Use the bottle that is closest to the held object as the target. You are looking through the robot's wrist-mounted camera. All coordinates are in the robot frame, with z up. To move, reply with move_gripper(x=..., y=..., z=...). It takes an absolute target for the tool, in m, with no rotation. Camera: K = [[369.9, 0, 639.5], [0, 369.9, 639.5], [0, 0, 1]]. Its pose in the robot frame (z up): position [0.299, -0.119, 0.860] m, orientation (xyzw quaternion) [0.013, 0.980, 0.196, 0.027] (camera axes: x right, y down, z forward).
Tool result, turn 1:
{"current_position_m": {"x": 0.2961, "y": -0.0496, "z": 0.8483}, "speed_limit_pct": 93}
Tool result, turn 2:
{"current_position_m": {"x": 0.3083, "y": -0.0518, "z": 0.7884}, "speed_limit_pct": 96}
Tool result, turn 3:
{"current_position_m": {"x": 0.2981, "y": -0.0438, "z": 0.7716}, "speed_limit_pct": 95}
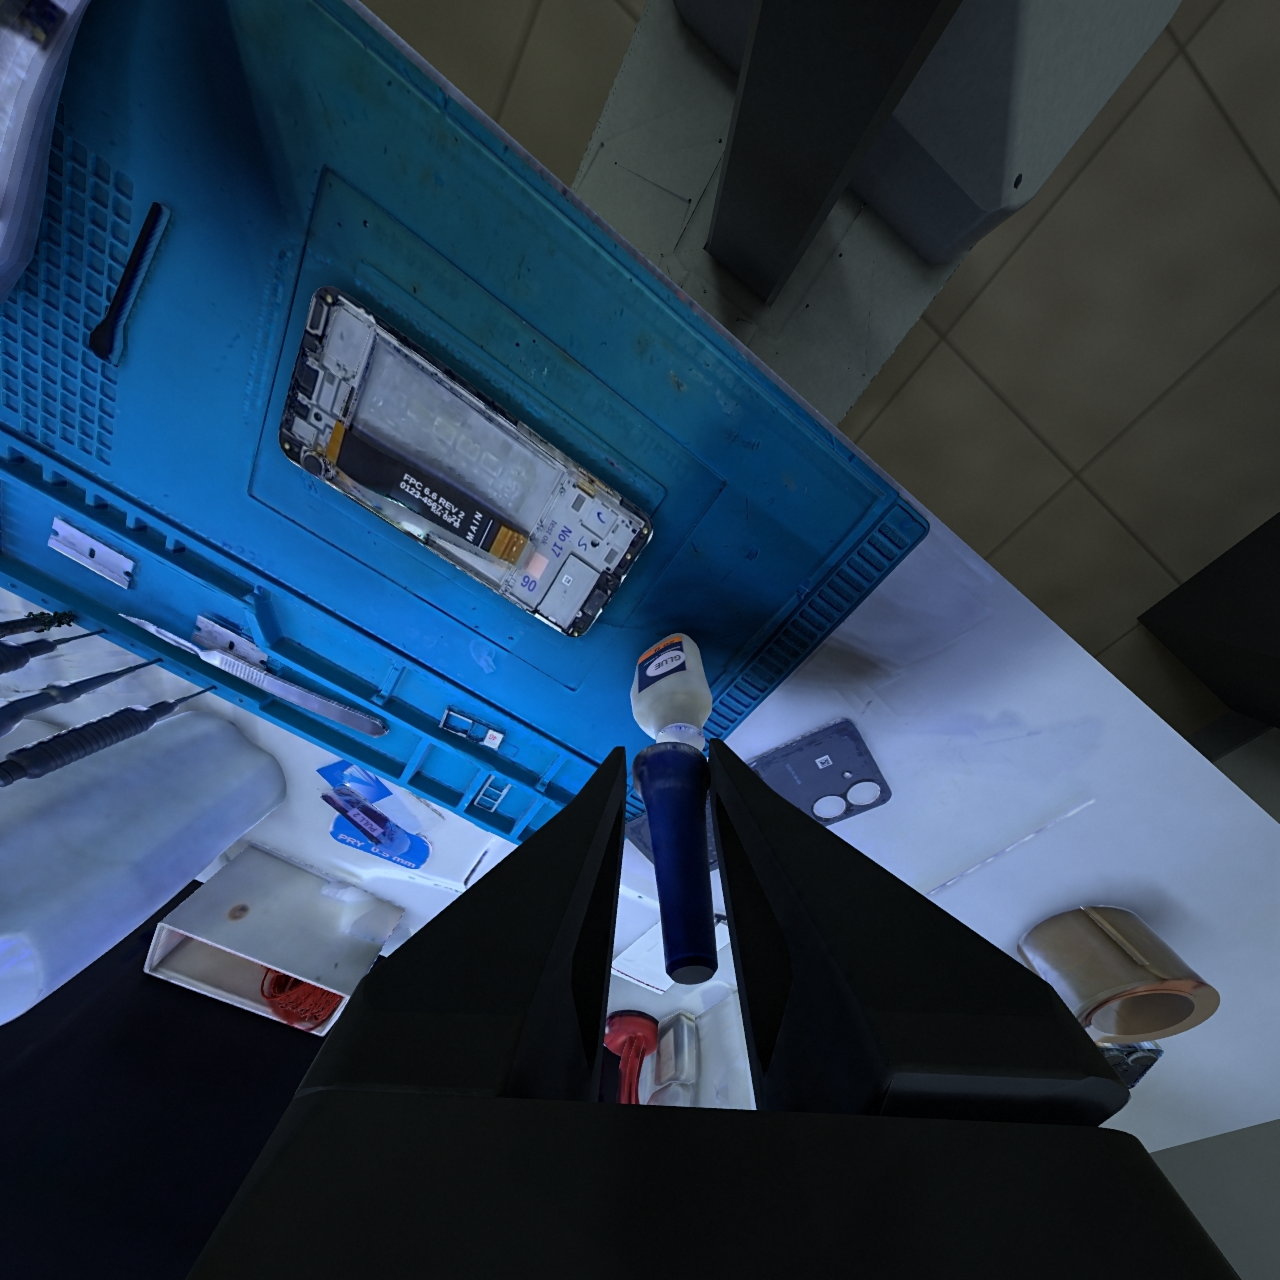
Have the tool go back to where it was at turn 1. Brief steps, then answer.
Now at {"x": 0.2981, "y": -0.0438, "z": 0.7716}
Move by {"x": -0.0020, "y": -0.0058, "z": 0.0767}
x: 0.2981 - 0.0020 = 0.2961
y: -0.0438 - 0.0058 = -0.0496
z: 0.7716 + 0.0767 = 0.8483
Final answer: move_gripper(x=0.2961, y=-0.0496, z=0.8483)

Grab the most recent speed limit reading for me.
95%
